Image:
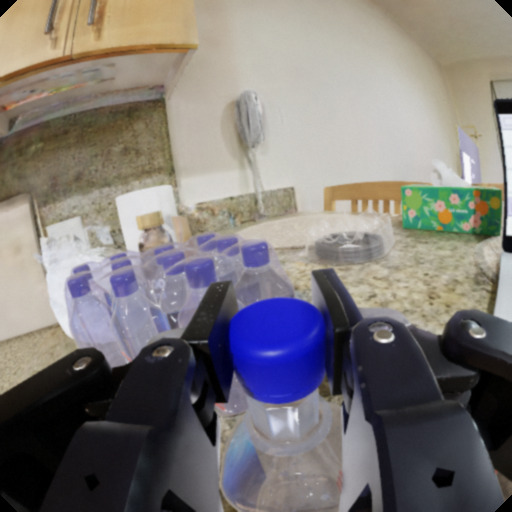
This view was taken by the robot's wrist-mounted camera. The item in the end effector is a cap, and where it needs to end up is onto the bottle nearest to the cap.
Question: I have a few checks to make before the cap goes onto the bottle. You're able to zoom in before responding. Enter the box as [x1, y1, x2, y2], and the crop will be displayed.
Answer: [210, 310, 360, 460]
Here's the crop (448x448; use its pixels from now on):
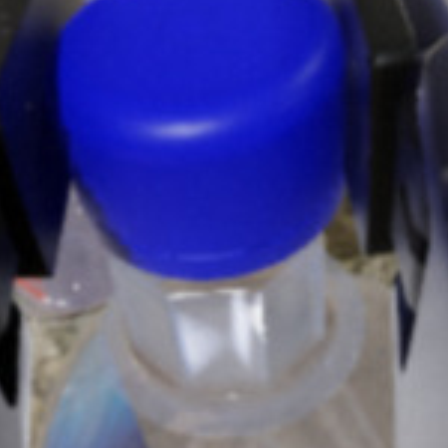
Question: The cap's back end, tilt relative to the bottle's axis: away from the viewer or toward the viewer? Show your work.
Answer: Lower end at (213, 175)
20 mm back along its center line: (189, 30)
If it were straight, that would be at (192, 23)
The difference has a component of 6.0 px toward the viewer
At about 5.48 px/mm, that's 6.0 / 5.48 = 1.1 mm
Its back end leans asin(1.1 / 20) = 3° that way, so its lower end points away from the viewer
Answer: Toward
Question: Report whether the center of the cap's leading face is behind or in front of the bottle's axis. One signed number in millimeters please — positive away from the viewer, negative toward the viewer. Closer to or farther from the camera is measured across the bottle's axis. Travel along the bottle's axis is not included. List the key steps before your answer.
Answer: Lower end at (213, 175), bottle at (215, 224)
Gap along the axis ≈ 2.8 mm
Pushed straight on, it lands at (215, 192)
Its miss has a component of 31.2 px away from the viewer
Scale that way ≈ 6.36 px/mm
Offset = 31.2 / 6.36 = 4.9 mm
Answer: 4.9
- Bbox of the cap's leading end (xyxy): [81, 90, 348, 282]
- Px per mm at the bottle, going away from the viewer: 6.6
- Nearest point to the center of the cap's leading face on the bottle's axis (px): (212, 206)
